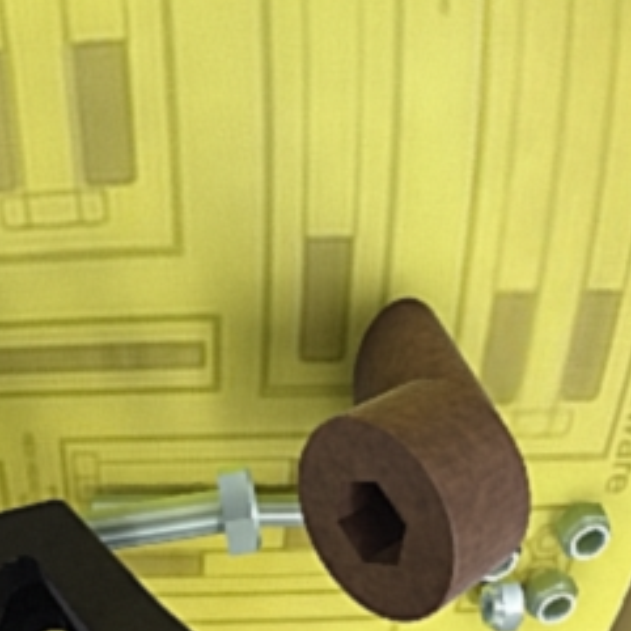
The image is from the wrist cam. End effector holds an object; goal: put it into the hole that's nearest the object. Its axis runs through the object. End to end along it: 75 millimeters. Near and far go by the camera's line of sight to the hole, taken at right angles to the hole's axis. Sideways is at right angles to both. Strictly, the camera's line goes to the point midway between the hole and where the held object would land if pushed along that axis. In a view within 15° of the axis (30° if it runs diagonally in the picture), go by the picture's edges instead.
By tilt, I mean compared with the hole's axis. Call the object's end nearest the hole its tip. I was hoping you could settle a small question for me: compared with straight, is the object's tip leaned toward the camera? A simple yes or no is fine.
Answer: Yes
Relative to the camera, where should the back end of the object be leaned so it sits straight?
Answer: Toward the camera
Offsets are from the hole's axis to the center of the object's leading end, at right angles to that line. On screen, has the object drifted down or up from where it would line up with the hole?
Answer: Up
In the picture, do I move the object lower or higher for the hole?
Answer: Move it lower in the picture.
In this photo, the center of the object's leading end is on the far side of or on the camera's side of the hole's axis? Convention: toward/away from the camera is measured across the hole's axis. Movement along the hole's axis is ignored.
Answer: Far side
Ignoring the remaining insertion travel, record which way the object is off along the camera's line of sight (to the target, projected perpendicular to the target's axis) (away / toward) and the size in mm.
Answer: Away, 7.4 mm
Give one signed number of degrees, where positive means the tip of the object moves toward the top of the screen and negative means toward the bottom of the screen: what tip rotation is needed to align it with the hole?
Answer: 18
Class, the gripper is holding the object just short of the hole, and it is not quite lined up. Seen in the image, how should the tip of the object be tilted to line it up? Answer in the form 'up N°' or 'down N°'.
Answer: up 18°
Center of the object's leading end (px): [255, 505]
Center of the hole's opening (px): [369, 523]
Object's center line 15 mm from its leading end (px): [163, 520]
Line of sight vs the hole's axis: 52°
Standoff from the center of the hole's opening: 13.1 mm
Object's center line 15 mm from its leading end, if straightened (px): [179, 542]
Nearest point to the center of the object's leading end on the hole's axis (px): [310, 556]
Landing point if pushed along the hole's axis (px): [315, 476]
